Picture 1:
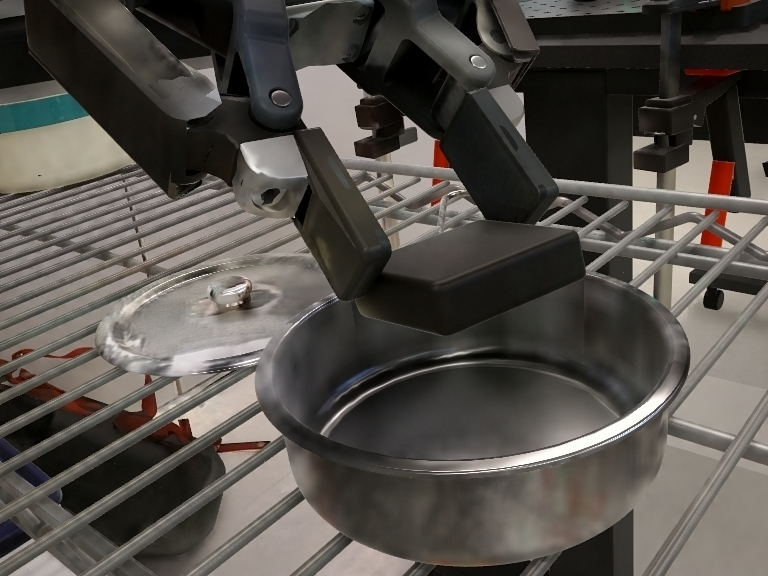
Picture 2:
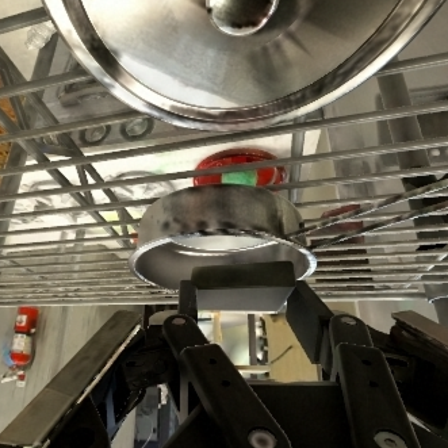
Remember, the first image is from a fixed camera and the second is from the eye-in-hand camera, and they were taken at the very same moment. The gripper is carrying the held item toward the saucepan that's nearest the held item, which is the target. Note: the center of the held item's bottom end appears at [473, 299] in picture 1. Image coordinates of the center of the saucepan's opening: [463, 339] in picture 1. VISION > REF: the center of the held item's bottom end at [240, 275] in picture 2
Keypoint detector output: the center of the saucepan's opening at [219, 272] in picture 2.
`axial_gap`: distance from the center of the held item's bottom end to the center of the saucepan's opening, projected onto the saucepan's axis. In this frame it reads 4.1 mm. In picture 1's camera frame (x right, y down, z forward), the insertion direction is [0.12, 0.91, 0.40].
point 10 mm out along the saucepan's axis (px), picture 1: [460, 301]
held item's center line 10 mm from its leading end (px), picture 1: [468, 261]
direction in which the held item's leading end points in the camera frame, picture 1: [0.15, 0.94, 0.30]
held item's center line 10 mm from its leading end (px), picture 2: [242, 293]
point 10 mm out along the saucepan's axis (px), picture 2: [219, 289]
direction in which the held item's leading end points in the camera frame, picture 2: [0.01, -0.87, 0.48]
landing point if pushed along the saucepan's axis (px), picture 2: [240, 267]
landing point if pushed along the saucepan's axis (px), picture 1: [474, 314]
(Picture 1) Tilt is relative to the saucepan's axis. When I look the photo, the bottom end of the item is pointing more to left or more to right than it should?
right
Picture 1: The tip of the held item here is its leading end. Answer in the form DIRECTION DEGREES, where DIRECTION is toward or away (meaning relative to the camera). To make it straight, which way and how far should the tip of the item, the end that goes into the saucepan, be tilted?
away 6
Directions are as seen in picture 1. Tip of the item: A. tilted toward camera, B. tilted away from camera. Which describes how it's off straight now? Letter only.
A
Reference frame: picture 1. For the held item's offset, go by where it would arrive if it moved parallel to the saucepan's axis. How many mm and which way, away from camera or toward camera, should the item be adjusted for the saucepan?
12.7 mm toward the camera.
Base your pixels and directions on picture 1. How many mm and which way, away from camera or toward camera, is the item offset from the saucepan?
12.7 mm away from the camera.
